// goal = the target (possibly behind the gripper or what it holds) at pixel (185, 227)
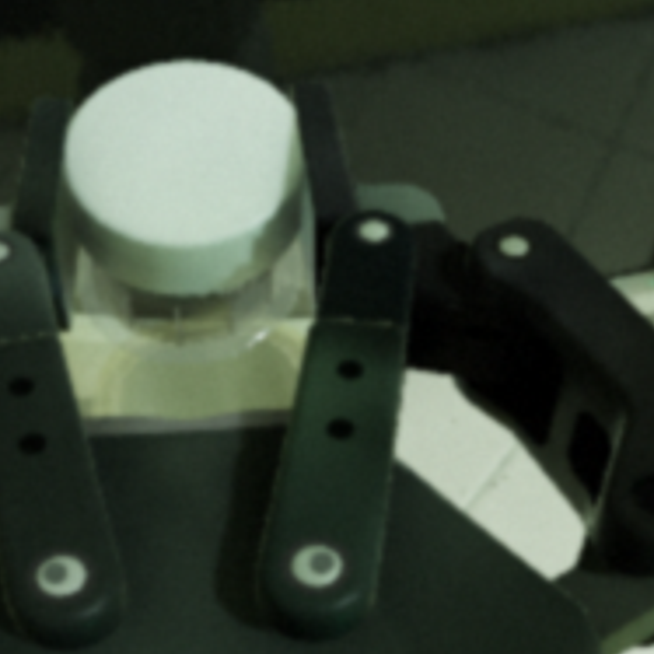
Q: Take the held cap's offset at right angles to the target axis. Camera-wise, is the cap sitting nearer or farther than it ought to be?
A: farther
